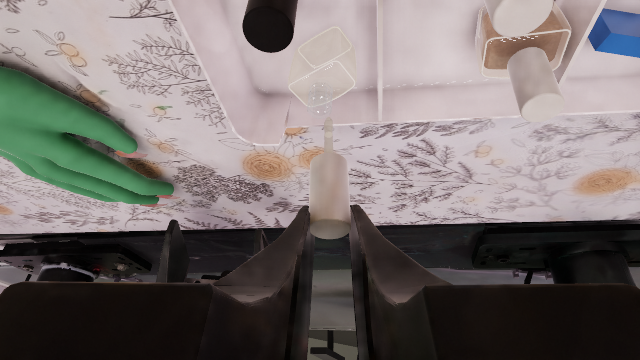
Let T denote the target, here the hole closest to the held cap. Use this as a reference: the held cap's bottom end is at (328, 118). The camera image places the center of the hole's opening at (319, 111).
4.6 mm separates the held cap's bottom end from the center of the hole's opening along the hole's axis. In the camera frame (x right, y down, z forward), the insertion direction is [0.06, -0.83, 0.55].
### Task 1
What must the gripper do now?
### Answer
Swing the held cap's rear end 3.2 degrees left and 3.9 degrees to the far side, pivoting on its leading end. Shift the held cap 4.4 mm left. Then guide it straight in.

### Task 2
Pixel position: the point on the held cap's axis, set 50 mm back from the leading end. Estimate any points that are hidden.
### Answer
(329, 212)

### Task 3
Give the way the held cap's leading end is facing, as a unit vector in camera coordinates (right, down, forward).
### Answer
[0.00, -0.80, 0.60]

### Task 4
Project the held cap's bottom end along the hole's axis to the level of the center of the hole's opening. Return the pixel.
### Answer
(328, 111)

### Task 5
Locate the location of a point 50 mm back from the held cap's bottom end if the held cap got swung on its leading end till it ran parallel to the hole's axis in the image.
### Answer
(321, 216)
